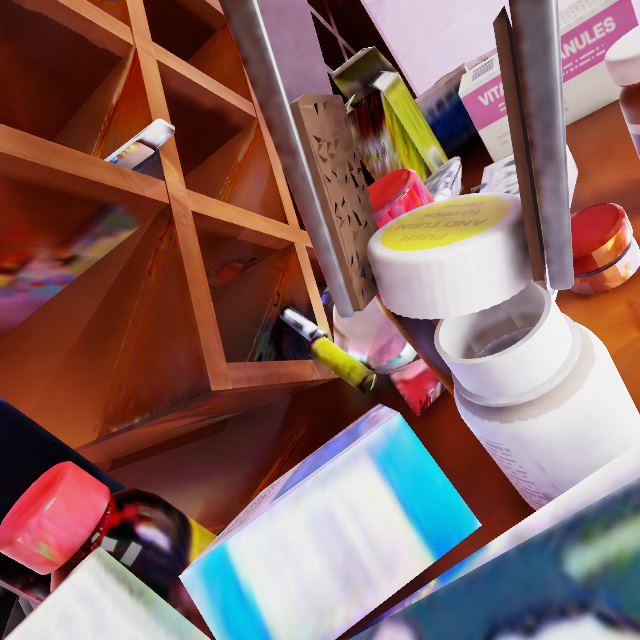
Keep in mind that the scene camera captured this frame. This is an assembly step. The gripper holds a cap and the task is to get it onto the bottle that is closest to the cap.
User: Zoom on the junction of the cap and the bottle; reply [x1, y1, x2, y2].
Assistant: [330, 120, 640, 430]
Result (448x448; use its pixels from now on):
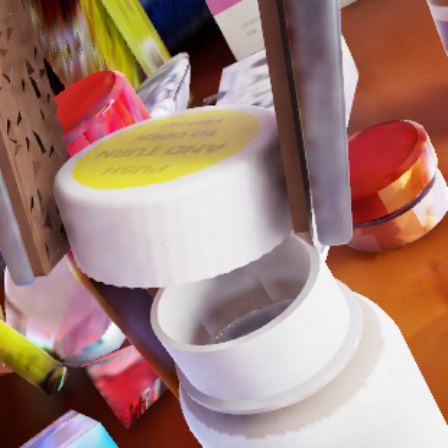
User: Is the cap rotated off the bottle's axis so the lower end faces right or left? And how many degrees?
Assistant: Left, 17°
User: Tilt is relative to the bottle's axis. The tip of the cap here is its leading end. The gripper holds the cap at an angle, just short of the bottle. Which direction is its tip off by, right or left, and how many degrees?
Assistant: Left, 17 degrees
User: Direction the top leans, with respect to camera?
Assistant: Away from the camera.
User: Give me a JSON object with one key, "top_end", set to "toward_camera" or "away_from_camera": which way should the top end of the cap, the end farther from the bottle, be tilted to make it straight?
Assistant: {"top_end": "toward_camera"}
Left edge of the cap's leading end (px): [75, 260]
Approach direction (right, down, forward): [0.59, 0.69, 0.41]
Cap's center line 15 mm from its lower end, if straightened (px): [137, 160]
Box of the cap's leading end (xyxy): [74, 179, 301, 288]
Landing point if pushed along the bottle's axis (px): [219, 288]
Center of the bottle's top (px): [229, 286]
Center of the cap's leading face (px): [180, 228]
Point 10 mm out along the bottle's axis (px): [203, 245]
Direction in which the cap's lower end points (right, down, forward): [0.34, 0.84, 0.43]
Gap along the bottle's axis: 14.7 mm
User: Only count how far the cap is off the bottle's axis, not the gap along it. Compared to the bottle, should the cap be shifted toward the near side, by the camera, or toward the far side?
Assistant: Toward the near side, 1.0 mm.
